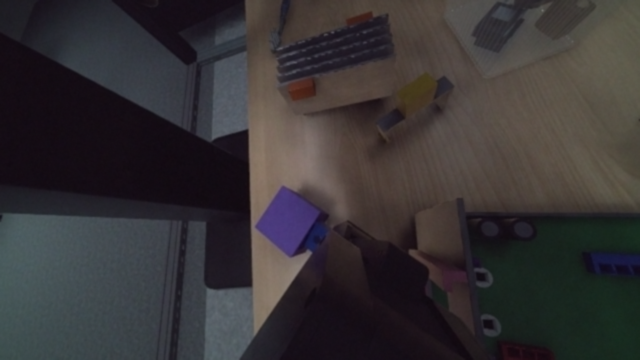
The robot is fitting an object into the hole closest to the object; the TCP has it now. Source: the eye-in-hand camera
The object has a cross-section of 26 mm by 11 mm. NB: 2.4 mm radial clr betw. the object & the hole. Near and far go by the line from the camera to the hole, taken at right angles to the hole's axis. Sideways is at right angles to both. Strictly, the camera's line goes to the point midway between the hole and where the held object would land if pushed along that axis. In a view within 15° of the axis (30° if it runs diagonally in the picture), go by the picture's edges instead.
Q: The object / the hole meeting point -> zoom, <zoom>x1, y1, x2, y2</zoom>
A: <zoom>260, 180, 360, 280</zoom>
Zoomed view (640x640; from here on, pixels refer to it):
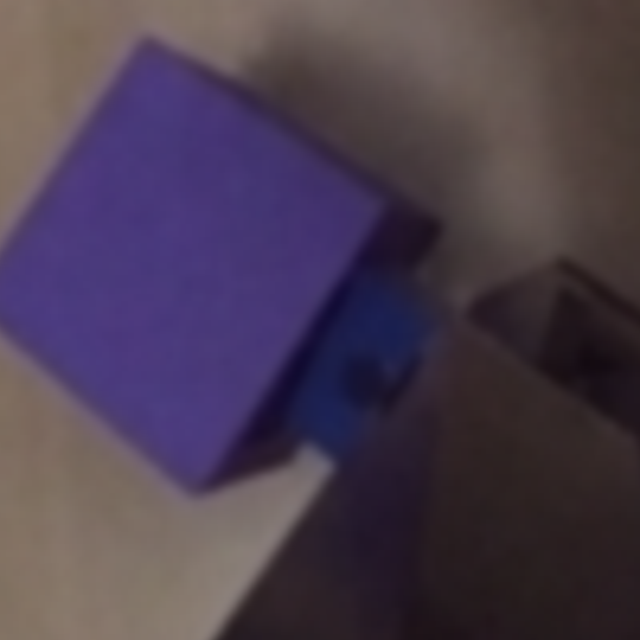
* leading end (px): (344, 339)
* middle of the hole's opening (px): (318, 352)
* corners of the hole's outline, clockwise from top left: (361, 262), (389, 266), (278, 436), (240, 447)
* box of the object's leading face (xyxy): [282, 263, 403, 418]
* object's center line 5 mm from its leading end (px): (367, 360)
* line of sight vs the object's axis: 63 deg
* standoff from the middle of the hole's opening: 2.0 mm
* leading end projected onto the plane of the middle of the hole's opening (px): (333, 331)
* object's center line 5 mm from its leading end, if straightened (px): (370, 360)

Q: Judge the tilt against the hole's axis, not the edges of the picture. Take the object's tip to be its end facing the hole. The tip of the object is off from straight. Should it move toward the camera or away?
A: toward

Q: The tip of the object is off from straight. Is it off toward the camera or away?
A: away

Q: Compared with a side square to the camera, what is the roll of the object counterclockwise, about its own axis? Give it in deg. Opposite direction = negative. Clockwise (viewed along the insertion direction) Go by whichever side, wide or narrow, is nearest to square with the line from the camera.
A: +26

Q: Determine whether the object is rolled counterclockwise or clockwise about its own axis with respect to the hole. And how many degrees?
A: counterclockwise, 14 deg

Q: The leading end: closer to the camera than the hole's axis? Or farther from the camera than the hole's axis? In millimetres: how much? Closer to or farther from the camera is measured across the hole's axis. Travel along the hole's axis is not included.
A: Can't tell exactly from this view: somewhere between 10.0 mm closer and 7.0 mm farther. A closer look or another angle would help.
